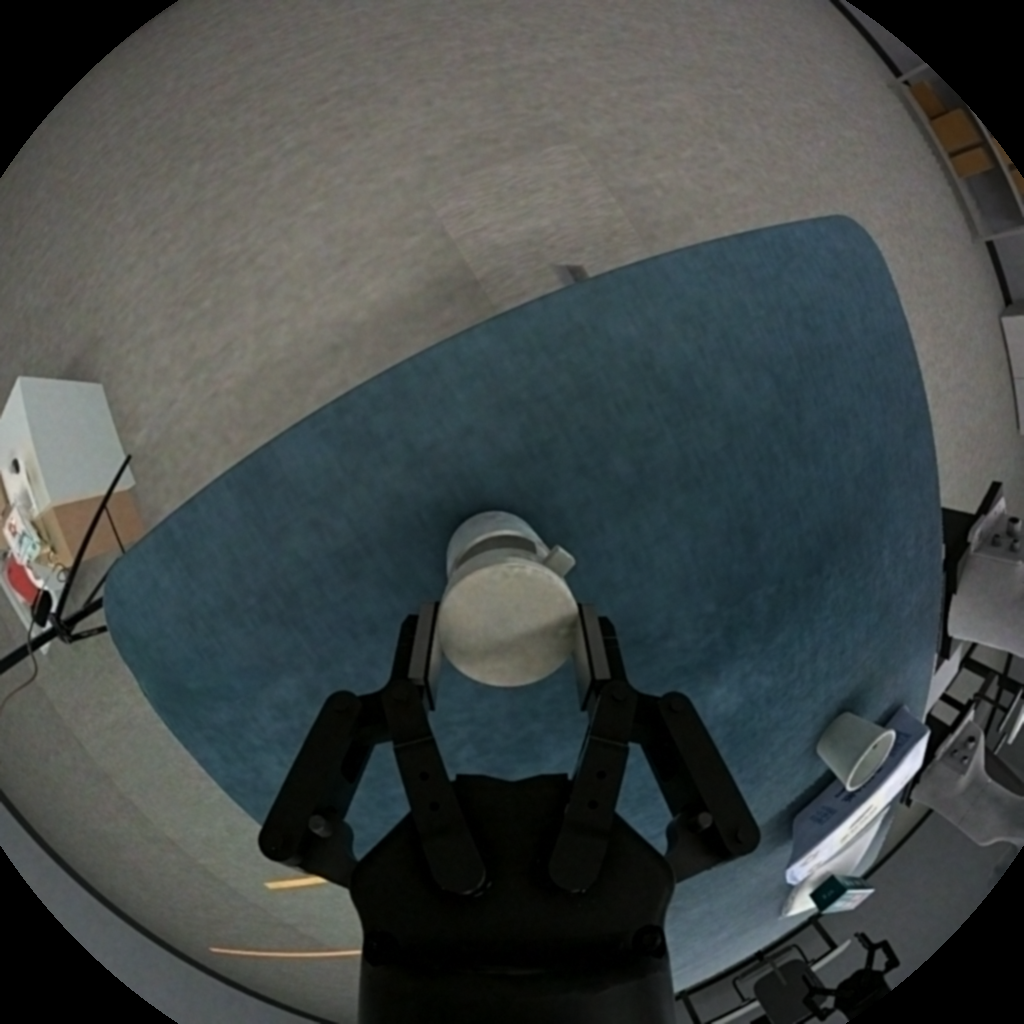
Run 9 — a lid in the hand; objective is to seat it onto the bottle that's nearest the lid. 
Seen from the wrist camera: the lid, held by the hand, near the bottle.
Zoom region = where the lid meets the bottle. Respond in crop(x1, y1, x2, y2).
crop(340, 460, 620, 740)
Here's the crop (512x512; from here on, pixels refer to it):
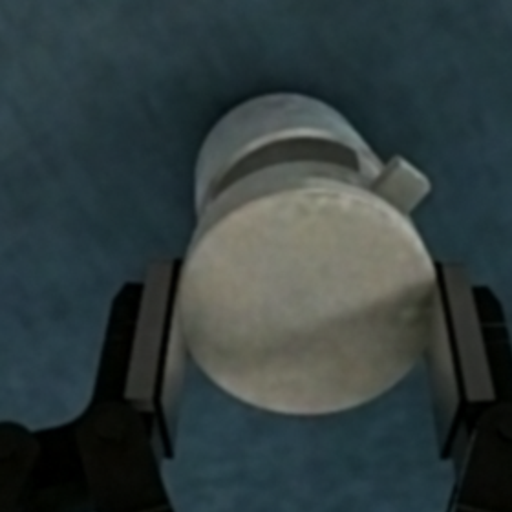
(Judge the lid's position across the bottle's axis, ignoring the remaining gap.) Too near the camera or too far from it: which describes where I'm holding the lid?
Too far from it.
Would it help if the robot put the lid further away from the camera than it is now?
No
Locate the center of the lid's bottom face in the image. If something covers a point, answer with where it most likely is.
(305, 270)
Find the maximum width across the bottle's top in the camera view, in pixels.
209
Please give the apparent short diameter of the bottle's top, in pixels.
193
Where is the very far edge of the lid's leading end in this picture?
(339, 361)
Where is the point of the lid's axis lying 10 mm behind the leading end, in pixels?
(306, 291)
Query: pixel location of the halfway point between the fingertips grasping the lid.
(306, 300)
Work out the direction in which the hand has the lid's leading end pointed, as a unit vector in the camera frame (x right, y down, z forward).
[-0.03, -0.25, 0.97]
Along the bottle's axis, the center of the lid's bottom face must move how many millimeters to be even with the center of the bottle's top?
6 mm
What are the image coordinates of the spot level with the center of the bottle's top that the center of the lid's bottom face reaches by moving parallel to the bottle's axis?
(302, 260)
